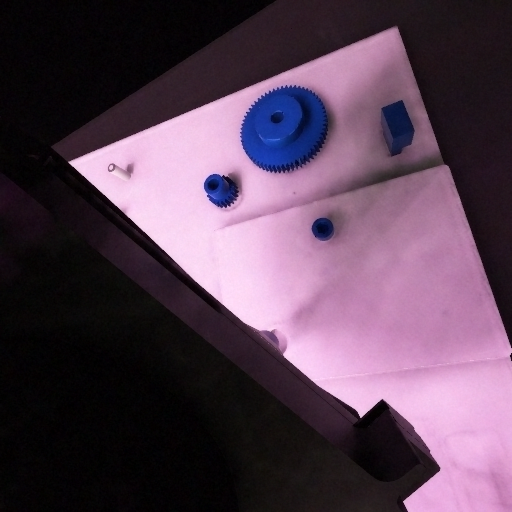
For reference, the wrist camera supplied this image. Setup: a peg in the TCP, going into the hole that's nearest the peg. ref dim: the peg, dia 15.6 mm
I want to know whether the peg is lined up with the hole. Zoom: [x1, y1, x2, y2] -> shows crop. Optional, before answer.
[240, 290, 340, 390]
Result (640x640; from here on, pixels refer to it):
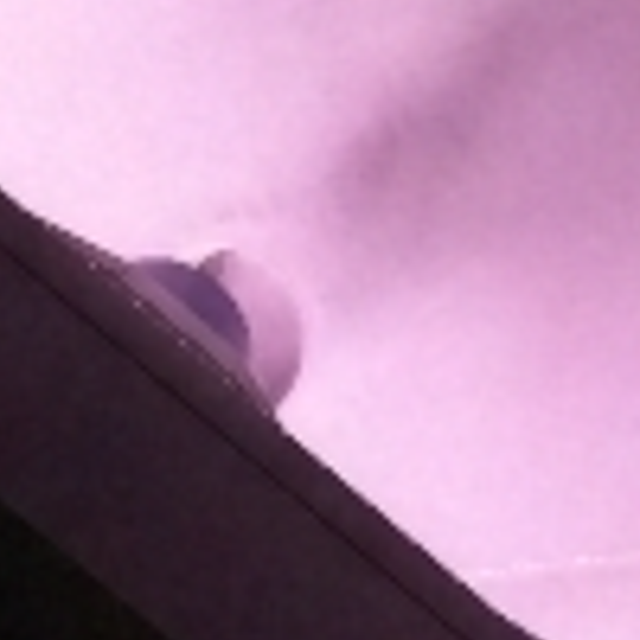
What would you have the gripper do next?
Swing the peg's tail end 11.8 degrees up in the image and 4.6 degrees farther from the camera, pivoting on its leading end. Shift the peg 3.2 mm farther from the camera. Then slide it straight in.
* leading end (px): [160, 349]
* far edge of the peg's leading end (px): [74, 376]
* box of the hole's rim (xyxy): [134, 247, 302, 428]
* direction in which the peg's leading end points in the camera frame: [0.20, 0.00, 0.98]
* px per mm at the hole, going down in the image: 10.8
